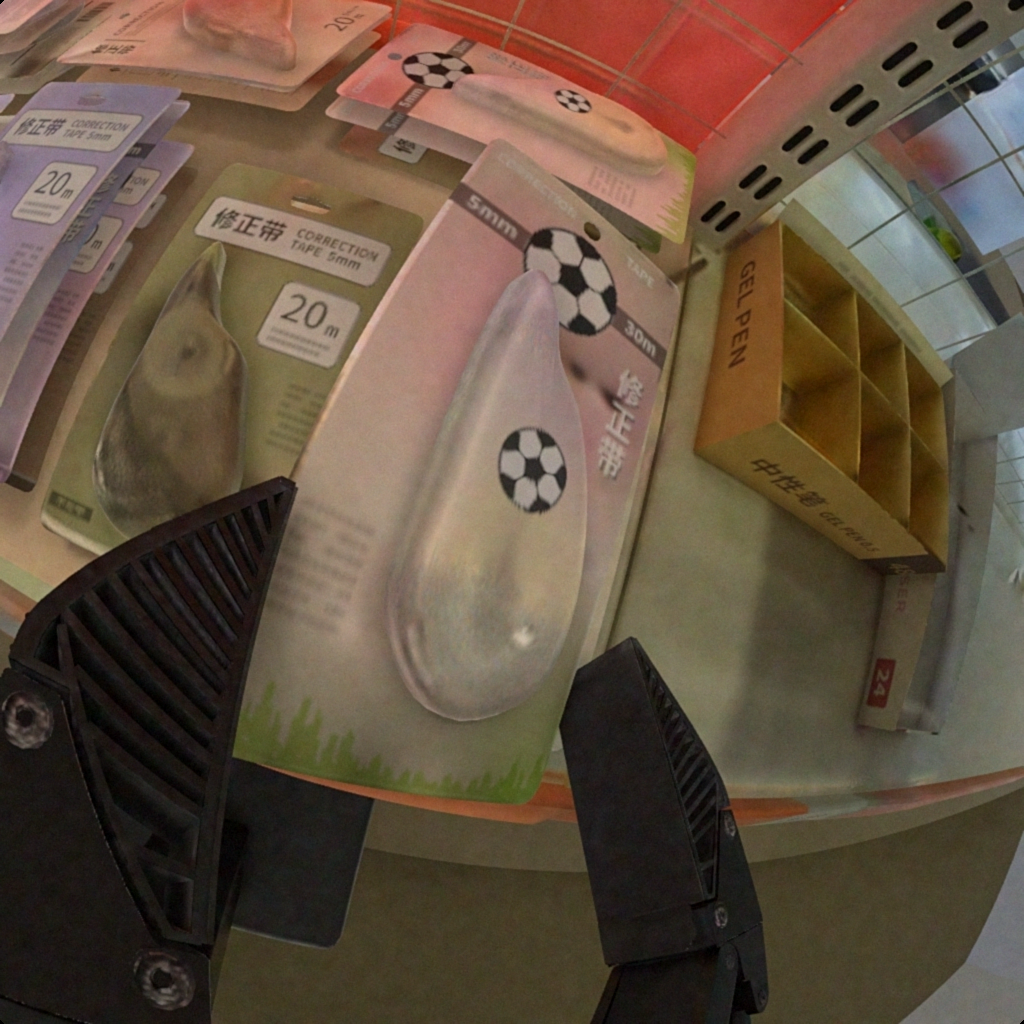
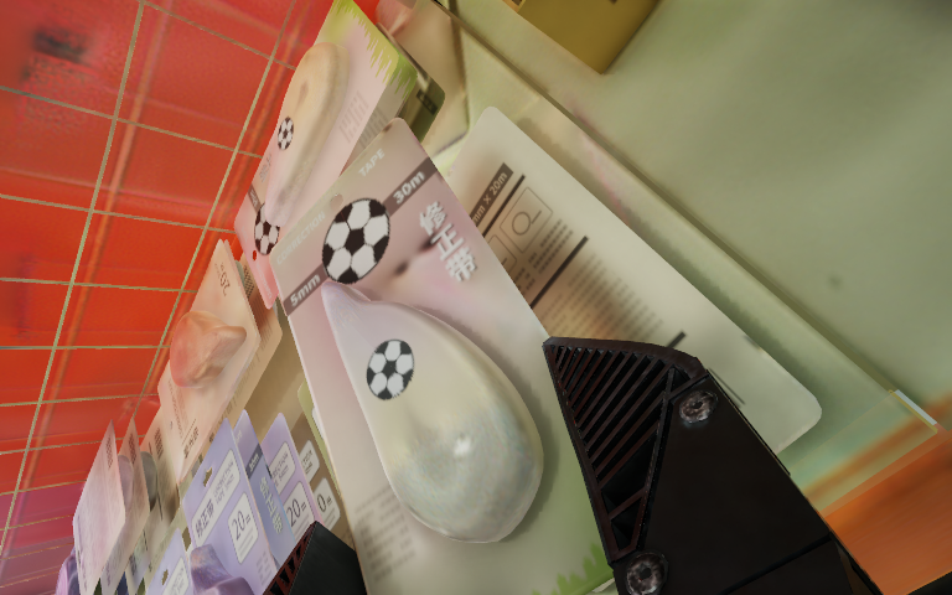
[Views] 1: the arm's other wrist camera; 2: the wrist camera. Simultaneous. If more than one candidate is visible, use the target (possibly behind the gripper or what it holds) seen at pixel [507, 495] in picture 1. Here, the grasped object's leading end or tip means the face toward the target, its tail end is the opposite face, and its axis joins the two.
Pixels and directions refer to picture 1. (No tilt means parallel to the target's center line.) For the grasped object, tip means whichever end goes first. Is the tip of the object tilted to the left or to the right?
The tip is tilted to the left.
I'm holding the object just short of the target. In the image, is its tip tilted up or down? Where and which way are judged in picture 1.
Up
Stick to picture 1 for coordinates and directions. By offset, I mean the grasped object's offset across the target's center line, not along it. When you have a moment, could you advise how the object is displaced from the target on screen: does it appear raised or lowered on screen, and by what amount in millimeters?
Raised, 6.0 mm
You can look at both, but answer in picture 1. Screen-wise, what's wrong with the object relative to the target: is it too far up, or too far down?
It's too far up on the screen.
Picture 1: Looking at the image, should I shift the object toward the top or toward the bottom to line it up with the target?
Shift it toward the bottom of the image.
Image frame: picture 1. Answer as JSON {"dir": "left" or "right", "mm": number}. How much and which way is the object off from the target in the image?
{"dir": "left", "mm": 15.3}
